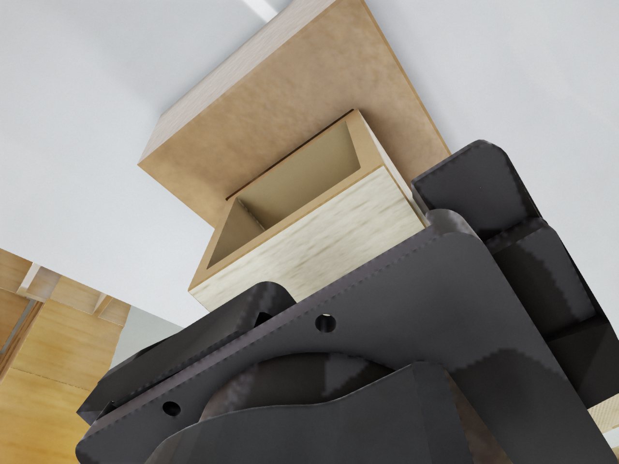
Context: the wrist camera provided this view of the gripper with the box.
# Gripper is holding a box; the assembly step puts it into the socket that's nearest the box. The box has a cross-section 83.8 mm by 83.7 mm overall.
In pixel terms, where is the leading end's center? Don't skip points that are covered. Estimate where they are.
(334, 215)

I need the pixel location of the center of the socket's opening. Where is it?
(330, 207)

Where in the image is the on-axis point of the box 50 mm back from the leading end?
(339, 263)

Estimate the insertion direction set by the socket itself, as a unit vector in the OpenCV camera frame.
[-0.08, -0.64, 0.76]

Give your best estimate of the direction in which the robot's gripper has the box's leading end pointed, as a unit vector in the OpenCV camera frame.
[0.00, -0.47, 0.88]

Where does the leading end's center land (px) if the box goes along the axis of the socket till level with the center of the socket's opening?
(331, 201)

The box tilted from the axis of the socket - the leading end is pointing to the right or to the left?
right

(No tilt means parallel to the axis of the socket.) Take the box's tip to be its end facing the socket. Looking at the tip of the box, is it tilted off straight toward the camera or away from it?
Away

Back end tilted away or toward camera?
toward

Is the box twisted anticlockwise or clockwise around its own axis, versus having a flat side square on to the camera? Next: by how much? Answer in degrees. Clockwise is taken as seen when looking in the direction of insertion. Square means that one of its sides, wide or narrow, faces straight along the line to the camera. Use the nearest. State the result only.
anticlockwise, 28 deg

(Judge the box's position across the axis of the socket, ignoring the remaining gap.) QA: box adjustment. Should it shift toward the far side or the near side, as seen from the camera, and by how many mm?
Far side, 3.9 mm
